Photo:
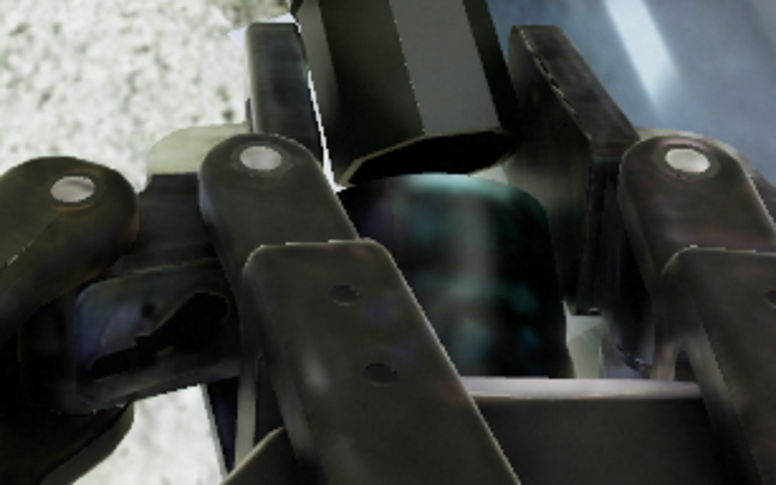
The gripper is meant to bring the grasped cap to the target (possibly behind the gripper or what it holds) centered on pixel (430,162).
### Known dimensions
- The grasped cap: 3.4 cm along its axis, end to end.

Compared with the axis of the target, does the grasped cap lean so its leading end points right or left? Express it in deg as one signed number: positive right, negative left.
8
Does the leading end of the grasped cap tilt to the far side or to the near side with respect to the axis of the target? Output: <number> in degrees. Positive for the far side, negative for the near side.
12
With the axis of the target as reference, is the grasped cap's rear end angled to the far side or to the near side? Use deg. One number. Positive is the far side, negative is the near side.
-12
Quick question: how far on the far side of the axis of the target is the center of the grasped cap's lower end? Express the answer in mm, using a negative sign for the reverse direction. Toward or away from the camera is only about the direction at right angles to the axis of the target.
-4.7
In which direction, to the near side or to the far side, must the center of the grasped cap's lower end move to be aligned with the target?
Far side
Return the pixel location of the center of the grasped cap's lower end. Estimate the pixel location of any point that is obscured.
(420, 230)
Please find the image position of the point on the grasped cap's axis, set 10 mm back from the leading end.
(429, 310)
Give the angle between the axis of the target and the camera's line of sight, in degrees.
75
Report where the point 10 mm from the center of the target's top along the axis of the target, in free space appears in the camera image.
(451, 239)
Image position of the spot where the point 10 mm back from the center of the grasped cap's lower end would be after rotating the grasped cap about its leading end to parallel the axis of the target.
(441, 313)
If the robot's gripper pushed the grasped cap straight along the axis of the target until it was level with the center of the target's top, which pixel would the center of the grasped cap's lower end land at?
(402, 159)
